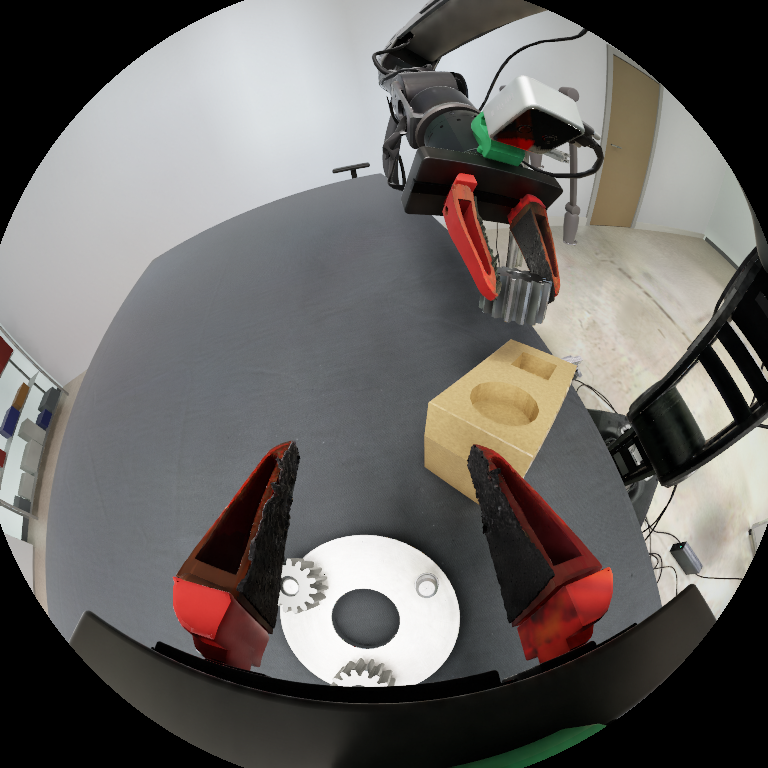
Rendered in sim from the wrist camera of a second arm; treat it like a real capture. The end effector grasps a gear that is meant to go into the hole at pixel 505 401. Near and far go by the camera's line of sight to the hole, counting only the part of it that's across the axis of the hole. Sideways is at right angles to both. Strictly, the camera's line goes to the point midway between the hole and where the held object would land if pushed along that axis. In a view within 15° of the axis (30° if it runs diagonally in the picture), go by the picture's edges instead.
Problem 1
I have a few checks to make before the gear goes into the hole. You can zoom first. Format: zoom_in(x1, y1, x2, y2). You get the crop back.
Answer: zoom_in(410, 210, 680, 480)
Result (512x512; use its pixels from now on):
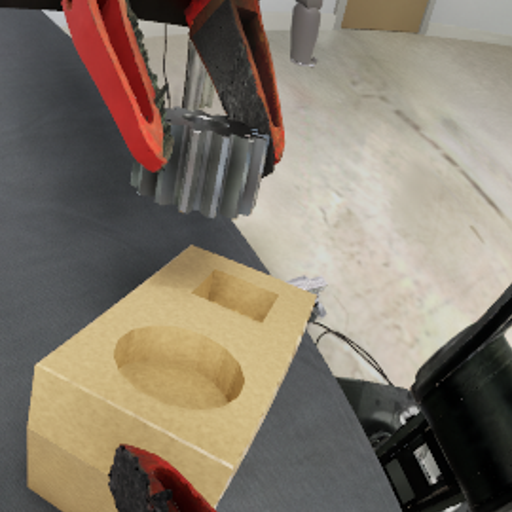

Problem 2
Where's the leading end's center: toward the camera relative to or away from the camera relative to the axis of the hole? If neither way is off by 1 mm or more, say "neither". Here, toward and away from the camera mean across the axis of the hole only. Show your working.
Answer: Leading end at (192, 194), hole at (180, 363)
Gap along the axis ≈ 44.6 mm
Pushed straight in, it lands at (168, 310)
Its miss has a component of 47.9 px away from the camera
Scale that way ≈ 1.52 px/mm
Offset = 47.9 / 1.52 = 31.5 mm
Final answer: Away
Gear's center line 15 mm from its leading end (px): (200, 150)
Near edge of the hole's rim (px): (169, 405)
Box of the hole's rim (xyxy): [113, 325, 244, 409]
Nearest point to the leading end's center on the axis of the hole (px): (214, 232)
